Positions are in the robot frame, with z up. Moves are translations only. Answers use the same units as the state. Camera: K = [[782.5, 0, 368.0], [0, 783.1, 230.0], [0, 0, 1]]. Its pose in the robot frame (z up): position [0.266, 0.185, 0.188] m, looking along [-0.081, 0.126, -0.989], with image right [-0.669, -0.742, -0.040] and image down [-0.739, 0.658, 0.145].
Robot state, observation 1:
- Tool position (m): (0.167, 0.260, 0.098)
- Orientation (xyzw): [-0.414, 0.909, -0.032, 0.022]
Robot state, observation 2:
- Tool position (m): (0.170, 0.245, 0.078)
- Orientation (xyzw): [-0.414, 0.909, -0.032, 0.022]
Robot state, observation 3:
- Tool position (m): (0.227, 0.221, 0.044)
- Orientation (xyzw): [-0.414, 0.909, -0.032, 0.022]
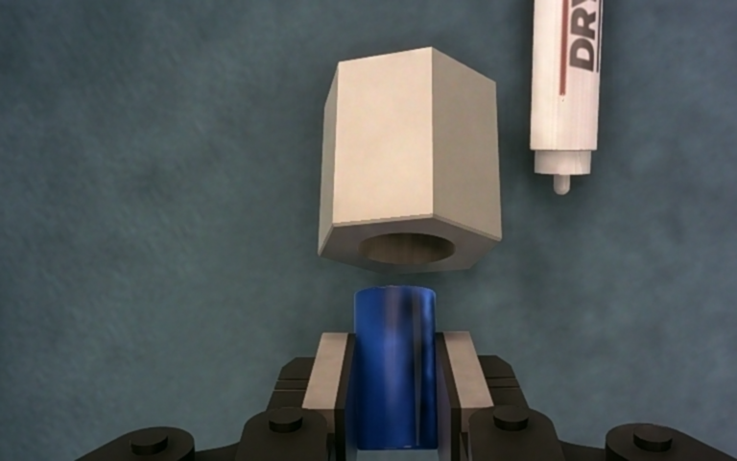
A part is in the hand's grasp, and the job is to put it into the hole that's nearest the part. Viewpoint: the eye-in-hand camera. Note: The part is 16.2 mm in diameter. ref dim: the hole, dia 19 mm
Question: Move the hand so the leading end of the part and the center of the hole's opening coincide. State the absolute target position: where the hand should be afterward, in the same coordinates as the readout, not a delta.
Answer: (0.233, 0.213, 0.050)

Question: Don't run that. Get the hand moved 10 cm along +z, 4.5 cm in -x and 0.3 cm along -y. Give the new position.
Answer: (0.182, 0.218, 0.144)
